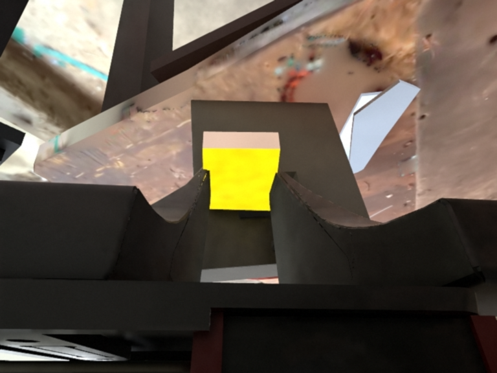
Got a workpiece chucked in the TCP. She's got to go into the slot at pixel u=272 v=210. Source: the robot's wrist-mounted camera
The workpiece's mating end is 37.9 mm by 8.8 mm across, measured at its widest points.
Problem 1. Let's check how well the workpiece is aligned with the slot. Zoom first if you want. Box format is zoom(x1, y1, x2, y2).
zoom(100, 60, 320, 280)
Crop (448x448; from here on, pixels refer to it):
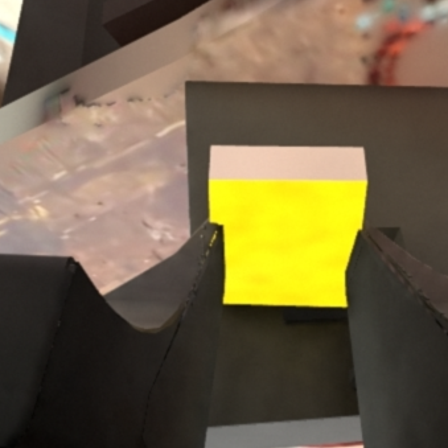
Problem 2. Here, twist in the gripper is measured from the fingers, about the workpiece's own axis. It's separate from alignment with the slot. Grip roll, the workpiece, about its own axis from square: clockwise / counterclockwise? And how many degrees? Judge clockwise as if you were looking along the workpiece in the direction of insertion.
Counterclockwise, 2 degrees
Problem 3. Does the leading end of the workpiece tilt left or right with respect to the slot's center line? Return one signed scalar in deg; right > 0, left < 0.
1
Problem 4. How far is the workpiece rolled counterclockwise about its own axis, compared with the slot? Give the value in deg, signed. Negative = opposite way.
-5
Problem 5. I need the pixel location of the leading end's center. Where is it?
(282, 290)
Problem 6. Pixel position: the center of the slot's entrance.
(352, 305)
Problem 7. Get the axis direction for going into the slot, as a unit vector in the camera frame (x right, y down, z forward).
[-0.14, 0.53, 0.83]
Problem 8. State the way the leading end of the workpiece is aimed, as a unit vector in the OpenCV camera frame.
[-0.13, 0.53, 0.84]
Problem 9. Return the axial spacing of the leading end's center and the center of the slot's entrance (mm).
1 mm
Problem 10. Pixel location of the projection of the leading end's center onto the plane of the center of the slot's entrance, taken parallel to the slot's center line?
(282, 291)
